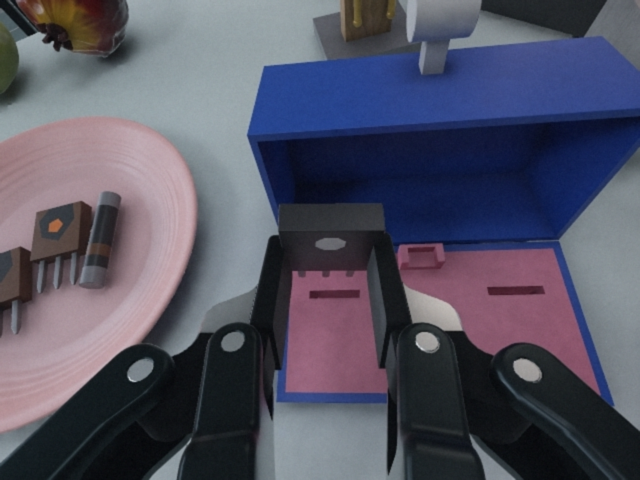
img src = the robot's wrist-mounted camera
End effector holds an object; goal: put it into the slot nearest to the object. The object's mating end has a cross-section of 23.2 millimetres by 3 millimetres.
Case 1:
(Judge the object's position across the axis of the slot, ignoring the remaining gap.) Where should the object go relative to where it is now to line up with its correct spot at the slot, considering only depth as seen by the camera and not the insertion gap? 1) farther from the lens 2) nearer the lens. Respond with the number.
2

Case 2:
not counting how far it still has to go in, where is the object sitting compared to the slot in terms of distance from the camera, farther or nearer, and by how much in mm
farther, 2.8 mm

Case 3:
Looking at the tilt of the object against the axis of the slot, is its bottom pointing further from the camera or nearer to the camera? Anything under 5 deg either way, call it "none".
none

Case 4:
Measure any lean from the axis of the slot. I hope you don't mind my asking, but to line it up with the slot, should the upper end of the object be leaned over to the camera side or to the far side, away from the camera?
Far side

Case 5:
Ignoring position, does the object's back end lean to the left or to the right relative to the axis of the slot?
Right

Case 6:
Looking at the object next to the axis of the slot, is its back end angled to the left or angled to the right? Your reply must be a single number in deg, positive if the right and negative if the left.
6

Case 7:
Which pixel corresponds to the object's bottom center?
[325, 276]

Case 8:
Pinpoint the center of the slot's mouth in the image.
[334, 294]

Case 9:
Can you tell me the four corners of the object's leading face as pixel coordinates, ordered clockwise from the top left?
[300, 274], [350, 274], [350, 278], [300, 278]

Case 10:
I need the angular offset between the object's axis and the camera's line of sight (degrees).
18

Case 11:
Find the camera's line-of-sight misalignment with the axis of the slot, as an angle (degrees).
16

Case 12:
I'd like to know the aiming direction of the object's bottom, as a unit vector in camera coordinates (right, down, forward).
[-0.02, 0.41, 0.91]

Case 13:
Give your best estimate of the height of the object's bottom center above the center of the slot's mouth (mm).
20.5

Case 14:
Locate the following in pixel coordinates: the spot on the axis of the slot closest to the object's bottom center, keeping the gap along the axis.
[331, 281]

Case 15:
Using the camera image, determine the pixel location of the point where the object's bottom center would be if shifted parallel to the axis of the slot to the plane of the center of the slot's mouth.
[329, 289]
